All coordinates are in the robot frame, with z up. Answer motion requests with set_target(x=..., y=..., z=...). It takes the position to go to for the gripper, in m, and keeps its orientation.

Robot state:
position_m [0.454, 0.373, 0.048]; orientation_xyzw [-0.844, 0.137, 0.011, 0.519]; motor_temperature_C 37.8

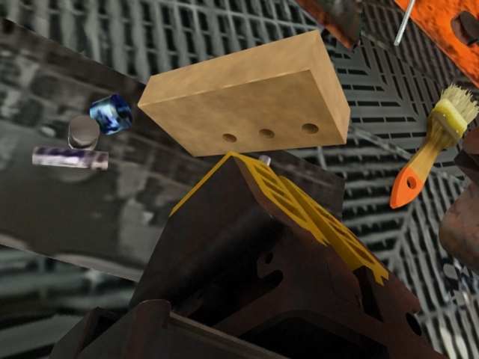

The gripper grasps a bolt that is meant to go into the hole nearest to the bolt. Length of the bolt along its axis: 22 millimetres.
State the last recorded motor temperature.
37.8 C
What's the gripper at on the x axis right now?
0.454
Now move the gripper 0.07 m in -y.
set_target(x=0.454, y=0.303, z=0.048)
